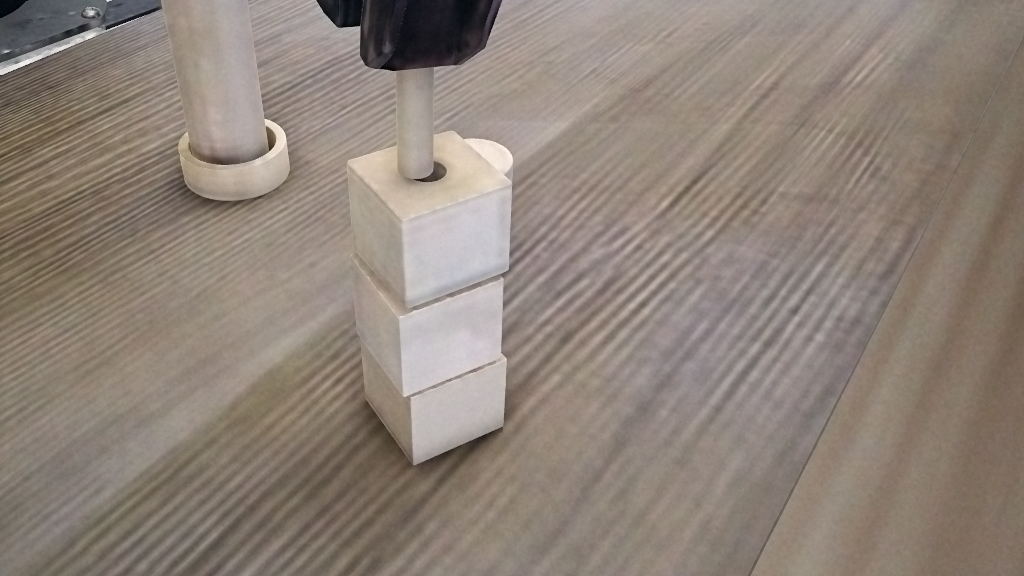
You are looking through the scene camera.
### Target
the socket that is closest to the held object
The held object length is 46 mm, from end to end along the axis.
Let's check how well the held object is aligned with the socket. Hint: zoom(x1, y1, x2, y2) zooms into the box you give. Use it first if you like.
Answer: zoom(330, 60, 490, 220)
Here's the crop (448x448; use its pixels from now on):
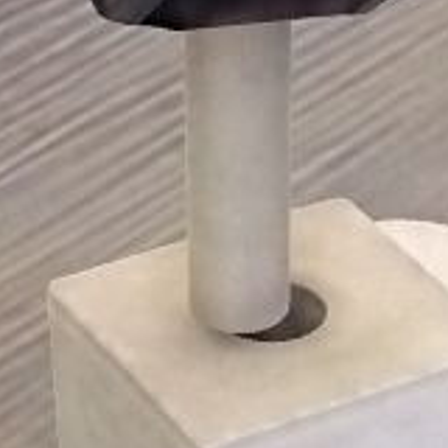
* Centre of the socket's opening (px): [272, 310]
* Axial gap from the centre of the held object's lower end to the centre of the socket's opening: 0.7 mm
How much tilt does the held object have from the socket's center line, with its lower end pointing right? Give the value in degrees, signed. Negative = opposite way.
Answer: -1
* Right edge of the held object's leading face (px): [289, 308]
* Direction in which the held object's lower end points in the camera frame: [-0.06, 0.77, 0.64]
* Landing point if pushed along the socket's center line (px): [239, 315]
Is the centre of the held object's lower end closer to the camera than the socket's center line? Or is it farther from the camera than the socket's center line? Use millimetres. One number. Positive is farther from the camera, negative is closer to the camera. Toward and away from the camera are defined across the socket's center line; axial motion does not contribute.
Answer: -0.6
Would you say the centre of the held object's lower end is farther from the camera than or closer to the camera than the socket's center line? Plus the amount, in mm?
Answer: 0.6 mm closer
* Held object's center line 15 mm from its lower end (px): [238, 154]
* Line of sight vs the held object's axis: 57°
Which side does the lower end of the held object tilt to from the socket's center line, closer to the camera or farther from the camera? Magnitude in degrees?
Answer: 0°
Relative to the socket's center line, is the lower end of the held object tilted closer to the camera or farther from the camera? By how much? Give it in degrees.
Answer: 0°
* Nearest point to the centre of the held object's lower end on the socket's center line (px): [271, 304]
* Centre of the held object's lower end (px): [239, 308]
